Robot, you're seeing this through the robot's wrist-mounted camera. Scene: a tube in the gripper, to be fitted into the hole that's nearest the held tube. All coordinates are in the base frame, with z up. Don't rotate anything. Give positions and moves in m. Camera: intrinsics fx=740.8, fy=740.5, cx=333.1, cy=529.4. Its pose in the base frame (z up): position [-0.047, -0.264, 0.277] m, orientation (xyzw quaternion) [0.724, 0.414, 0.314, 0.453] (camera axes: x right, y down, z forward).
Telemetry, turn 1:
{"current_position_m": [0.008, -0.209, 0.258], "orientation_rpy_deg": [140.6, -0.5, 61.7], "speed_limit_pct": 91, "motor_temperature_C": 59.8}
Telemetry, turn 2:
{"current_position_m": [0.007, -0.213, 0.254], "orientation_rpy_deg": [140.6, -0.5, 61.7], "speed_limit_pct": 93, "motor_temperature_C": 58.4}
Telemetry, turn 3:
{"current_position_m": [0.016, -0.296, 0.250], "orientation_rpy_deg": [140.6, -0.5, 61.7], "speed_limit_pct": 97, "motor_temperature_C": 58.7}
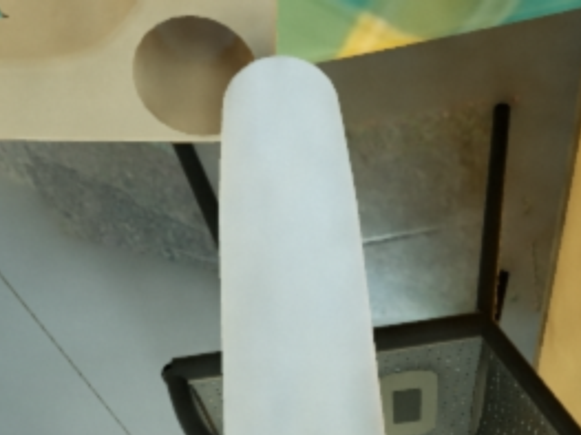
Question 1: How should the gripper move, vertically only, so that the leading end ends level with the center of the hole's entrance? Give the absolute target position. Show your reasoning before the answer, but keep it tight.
Now at [0.016, -0.296, 0.250]
Move by [0.000, 0.000, -0.004]
x: 0.016 + 0.000 = 0.016
y: -0.296 + 0.000 = -0.296
z: 0.250 - 0.004 = 0.246
Answer: [0.016, -0.296, 0.246]

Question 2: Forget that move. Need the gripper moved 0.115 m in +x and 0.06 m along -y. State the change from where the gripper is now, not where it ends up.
[0.115, -0.060, 0.000]

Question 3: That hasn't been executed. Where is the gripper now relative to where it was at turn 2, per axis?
[0.009, -0.083, -0.004]
